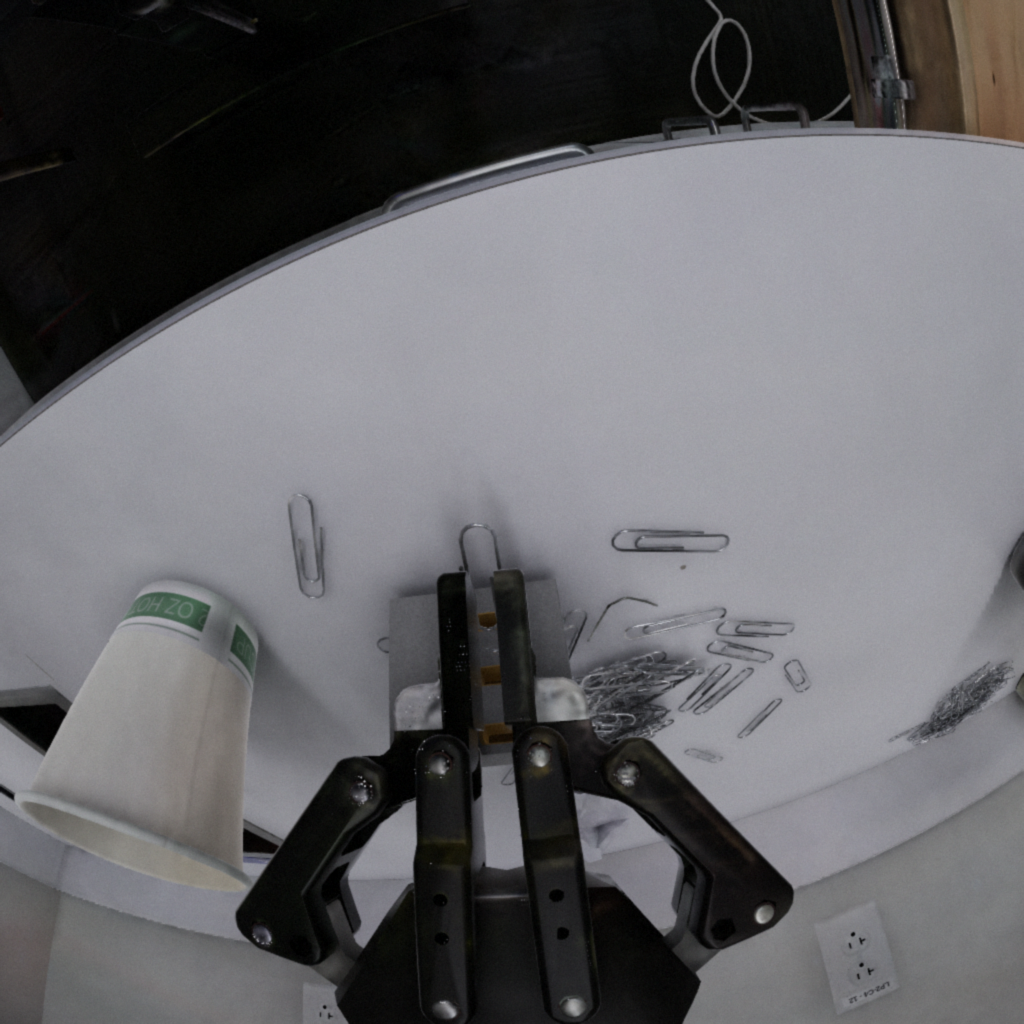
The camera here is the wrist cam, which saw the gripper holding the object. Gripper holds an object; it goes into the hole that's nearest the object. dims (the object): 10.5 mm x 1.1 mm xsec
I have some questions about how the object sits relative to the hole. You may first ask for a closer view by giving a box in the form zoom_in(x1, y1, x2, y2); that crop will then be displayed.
zoom_in(410, 530, 580, 700)
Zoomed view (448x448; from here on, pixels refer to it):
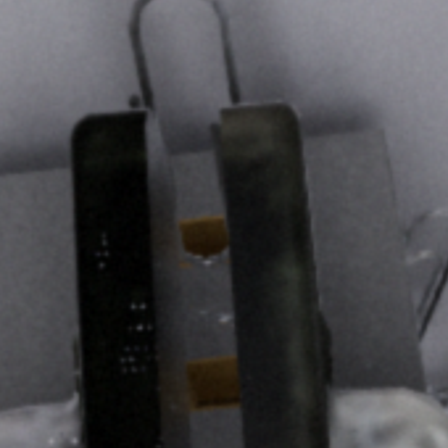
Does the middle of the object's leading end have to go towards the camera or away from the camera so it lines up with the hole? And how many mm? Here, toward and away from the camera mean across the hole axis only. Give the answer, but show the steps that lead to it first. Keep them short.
Leading end at (226, 321), hole at (242, 380)
Gap along the axis ≈ 12.9 mm
Pushed straight in, it lands at (238, 359)
Its miss has a component of 21.0 px away from the camera
Scale that way ≈ 7.78 px/mm
Offset = 21.0 / 7.78 = 2.7 mm
Answer: towards, 2.7 mm
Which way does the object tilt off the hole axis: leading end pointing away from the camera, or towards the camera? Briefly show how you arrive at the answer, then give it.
If it were straight, the object would be seen about 22° from end-on
It's seen about 37° from end-on
Its back end leans 37 - 22 = 15° away from the camera, so its leading end points towards the camera
Answer: towards
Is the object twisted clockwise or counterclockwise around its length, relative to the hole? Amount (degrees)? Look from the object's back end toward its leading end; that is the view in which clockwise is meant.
clockwise, 1°
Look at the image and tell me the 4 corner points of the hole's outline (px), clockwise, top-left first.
(177, 365), (302, 350), (308, 395), (180, 410)
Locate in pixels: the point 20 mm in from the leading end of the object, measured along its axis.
(204, 204)
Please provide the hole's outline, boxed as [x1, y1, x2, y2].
[177, 350, 308, 410]
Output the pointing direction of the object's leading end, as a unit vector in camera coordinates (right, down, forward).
[0.09, 0.78, 0.62]
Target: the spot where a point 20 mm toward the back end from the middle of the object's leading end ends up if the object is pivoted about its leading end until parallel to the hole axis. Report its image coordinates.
(204, 248)
